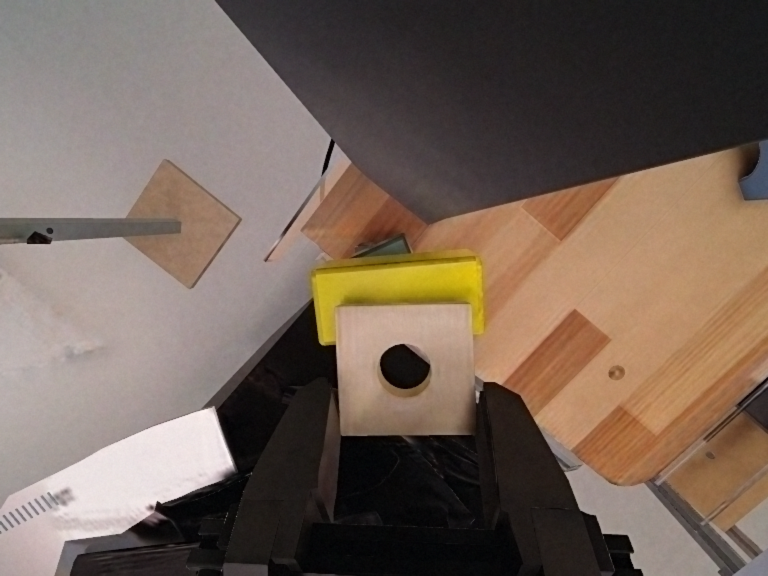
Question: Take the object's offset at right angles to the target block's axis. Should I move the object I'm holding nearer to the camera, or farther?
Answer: I should move it nearer.
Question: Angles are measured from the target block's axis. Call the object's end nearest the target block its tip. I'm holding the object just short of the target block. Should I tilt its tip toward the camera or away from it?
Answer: Toward the camera.
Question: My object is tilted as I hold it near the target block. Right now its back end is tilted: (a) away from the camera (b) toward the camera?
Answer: b
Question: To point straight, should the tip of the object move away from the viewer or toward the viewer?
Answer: toward
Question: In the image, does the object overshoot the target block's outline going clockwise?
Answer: Yes.
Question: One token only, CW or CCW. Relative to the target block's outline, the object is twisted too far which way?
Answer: CW
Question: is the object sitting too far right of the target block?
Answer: yes
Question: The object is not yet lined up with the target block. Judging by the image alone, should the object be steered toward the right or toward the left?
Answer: Toward the left
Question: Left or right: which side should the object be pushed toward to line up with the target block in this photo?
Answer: left
